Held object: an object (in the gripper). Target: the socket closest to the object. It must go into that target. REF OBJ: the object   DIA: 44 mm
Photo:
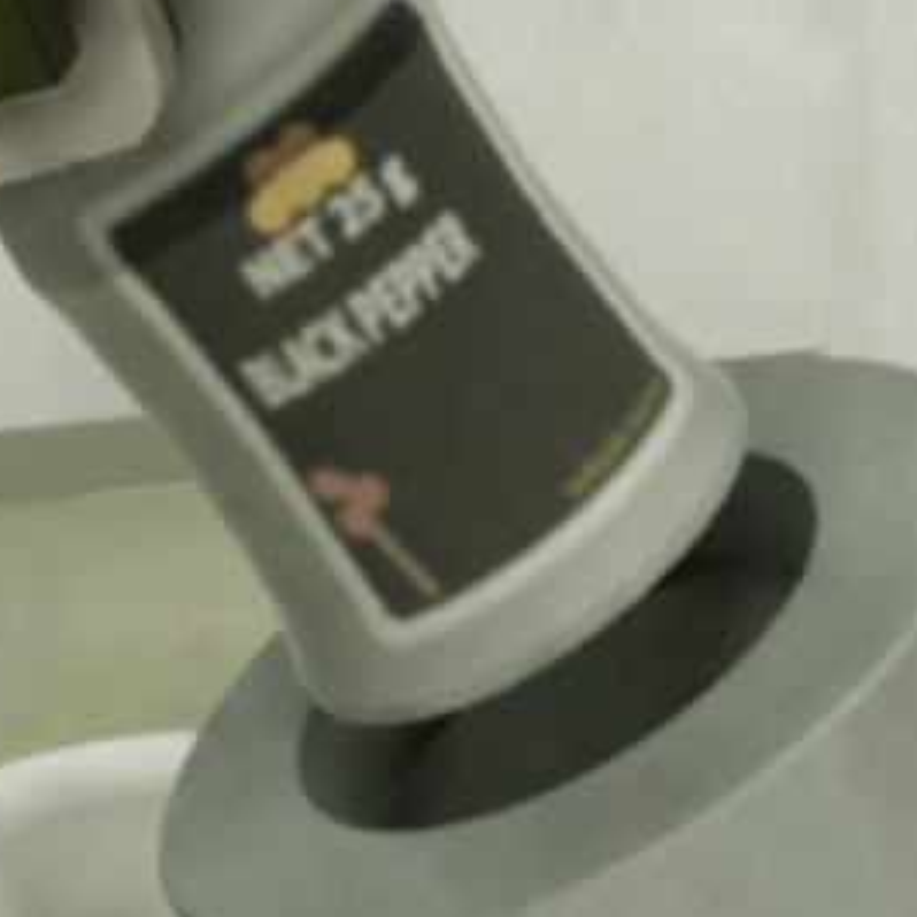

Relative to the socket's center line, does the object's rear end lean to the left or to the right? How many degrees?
4 deg left
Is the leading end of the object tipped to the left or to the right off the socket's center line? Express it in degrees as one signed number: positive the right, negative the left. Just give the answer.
+4
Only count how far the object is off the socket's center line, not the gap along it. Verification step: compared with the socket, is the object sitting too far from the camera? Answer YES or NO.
YES
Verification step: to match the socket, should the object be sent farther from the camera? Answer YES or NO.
NO
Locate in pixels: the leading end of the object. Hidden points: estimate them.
[526, 547]
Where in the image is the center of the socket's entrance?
[548, 630]
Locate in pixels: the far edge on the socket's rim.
[488, 531]
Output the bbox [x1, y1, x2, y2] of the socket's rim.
[296, 451, 817, 831]
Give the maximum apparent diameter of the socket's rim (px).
591
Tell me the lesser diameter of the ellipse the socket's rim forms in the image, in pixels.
257
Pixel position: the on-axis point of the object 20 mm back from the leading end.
[394, 365]
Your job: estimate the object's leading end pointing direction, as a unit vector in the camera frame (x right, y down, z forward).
[0.55, 0.72, 0.42]
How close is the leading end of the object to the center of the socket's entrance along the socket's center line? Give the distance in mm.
3.6 mm
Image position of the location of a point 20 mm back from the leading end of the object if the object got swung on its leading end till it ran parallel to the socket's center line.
[408, 356]
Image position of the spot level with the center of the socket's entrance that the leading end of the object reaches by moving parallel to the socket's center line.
[546, 580]
